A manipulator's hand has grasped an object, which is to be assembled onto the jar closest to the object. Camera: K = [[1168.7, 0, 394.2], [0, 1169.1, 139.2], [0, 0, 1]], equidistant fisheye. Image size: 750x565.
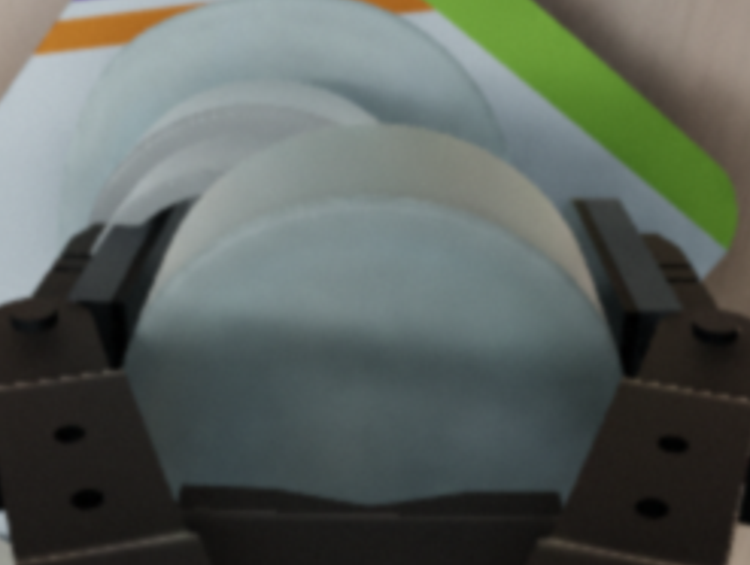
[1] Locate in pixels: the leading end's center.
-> [374, 333]

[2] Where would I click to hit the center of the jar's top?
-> [243, 336]

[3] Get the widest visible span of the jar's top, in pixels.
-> 346 px

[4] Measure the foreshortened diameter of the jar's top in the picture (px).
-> 312 px

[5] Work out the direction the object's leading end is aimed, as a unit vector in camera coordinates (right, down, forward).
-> [-0.01, -0.32, 0.95]

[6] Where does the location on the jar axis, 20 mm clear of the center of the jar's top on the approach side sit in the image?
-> [222, 406]

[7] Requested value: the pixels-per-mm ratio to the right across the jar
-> 7.9

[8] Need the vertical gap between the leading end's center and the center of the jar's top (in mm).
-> 5.3 mm

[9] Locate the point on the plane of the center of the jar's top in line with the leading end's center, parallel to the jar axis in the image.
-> [374, 317]

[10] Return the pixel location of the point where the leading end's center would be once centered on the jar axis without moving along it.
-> [238, 352]

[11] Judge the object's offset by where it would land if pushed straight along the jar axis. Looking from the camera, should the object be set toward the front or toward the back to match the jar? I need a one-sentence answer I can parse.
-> It should be set toward the back.

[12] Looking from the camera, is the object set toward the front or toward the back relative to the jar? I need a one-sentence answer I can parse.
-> It is set toward the front.

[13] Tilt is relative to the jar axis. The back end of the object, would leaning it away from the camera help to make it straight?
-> No

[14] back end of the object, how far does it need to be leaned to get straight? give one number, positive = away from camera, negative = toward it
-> -5°
